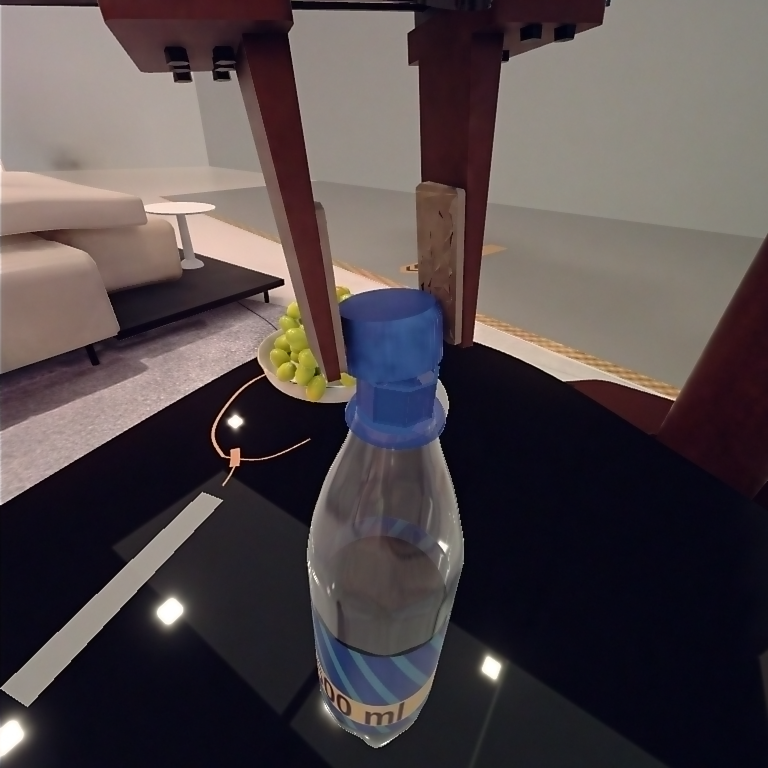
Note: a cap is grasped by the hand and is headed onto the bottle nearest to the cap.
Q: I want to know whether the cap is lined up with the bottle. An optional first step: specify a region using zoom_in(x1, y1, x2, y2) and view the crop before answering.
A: zoom_in(290, 280, 490, 480)
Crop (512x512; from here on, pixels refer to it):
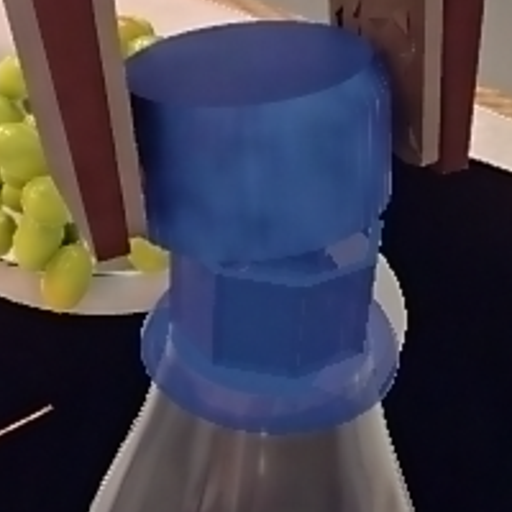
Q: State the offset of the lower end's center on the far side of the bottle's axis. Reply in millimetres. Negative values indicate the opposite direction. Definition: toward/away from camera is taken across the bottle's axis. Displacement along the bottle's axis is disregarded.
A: 0.9
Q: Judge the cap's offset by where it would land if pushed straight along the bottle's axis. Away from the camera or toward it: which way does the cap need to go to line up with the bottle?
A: toward
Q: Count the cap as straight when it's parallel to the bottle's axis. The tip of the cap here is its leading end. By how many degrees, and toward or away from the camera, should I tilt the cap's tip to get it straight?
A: 2 degrees, away from the camera.
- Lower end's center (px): (257, 194)
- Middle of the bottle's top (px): (278, 227)
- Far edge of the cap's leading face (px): (262, 140)
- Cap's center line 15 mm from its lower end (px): (245, 68)
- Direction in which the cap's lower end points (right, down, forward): [0.09, 0.86, 0.50]
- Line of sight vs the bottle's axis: 60°
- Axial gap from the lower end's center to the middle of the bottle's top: 3.6 mm
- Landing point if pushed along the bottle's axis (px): (255, 221)
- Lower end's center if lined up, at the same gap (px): (281, 199)
